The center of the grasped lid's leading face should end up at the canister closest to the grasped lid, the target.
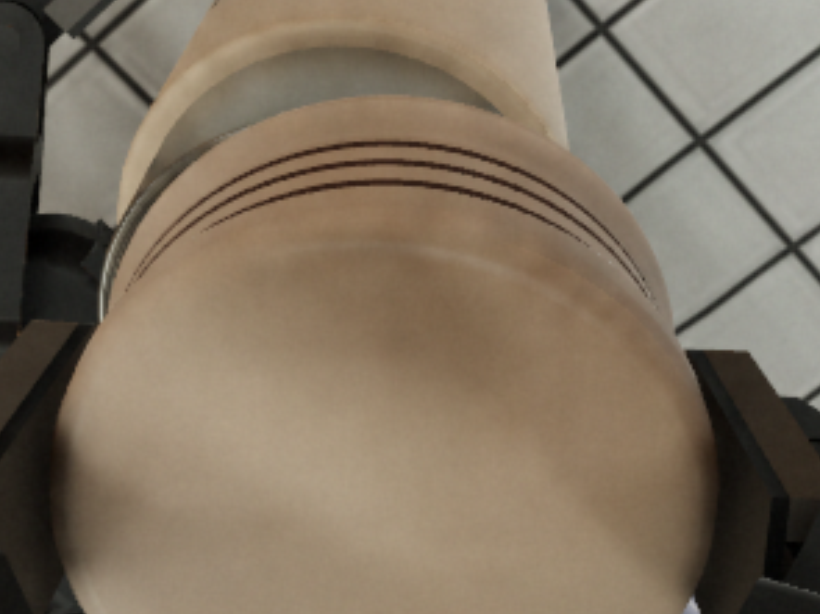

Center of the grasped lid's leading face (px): (391,354)
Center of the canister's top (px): (329,332)
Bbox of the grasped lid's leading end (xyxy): [109, 93, 672, 577]
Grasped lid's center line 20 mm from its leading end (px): (387,460)
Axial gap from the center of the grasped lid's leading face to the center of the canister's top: 8 mm
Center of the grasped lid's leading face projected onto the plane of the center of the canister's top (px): (395,317)
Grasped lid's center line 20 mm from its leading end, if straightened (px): (380,459)
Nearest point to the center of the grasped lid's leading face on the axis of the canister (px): (322,370)
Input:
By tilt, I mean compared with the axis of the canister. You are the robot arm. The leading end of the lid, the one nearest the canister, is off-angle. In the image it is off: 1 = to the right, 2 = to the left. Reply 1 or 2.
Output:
2
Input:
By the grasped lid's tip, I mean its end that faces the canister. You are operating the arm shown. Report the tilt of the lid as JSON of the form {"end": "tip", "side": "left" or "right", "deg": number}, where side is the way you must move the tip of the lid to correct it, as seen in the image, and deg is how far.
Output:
{"end": "tip", "side": "right", "deg": 2}
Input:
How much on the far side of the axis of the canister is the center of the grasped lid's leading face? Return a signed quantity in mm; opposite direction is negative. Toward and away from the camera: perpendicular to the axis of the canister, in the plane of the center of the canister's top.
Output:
-3
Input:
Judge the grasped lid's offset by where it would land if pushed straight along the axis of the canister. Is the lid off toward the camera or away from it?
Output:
toward
